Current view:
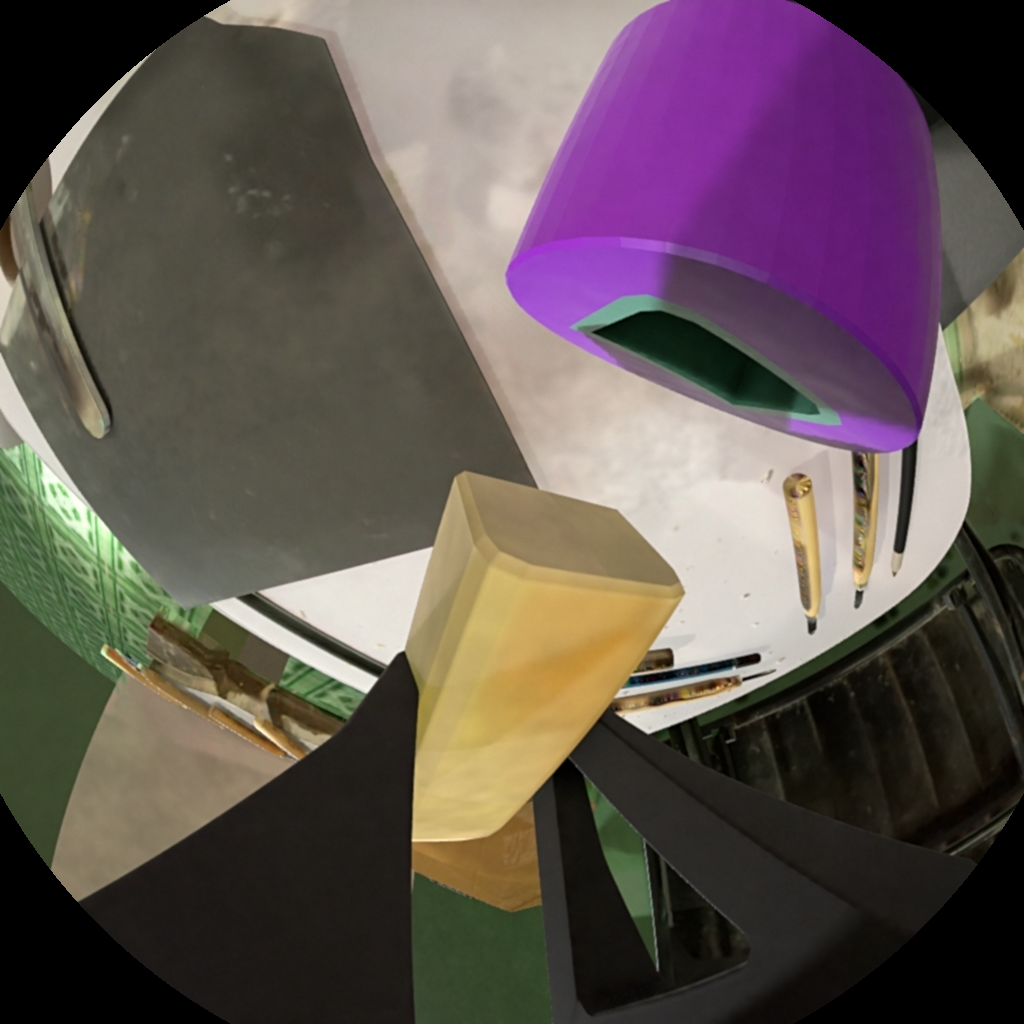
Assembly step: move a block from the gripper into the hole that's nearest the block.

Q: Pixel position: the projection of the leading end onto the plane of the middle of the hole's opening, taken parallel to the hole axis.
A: (650, 329)
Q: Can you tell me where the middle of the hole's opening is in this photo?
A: (708, 367)
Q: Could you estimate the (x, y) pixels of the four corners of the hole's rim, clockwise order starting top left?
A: (590, 332), (660, 303), (833, 419), (733, 404)
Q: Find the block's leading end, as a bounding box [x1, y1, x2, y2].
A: [457, 469, 701, 594]
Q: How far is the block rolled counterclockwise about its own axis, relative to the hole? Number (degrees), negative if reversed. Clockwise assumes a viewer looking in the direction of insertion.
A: -10
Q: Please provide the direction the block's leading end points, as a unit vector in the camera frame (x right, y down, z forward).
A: [0.33, -0.87, -0.37]
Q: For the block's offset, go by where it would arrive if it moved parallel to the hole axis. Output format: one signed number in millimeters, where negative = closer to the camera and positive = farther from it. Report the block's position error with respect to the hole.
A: -7.0
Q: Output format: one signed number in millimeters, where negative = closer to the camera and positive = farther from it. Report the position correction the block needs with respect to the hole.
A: 7.0
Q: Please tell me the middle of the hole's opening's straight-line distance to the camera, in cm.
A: 5.6 cm
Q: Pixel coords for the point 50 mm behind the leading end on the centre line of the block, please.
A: (463, 752)
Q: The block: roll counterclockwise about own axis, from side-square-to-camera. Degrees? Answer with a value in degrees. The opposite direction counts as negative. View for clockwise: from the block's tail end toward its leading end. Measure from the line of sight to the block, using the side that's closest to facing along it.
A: -32
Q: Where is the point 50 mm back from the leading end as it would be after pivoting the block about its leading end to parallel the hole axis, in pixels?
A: (461, 779)
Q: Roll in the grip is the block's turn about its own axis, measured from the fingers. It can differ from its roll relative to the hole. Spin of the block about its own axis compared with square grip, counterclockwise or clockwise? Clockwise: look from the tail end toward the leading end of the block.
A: Clockwise
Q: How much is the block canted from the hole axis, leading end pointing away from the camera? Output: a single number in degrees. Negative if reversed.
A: -7
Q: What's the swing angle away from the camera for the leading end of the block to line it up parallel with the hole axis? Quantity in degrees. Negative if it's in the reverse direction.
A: 7
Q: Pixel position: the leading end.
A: (574, 528)
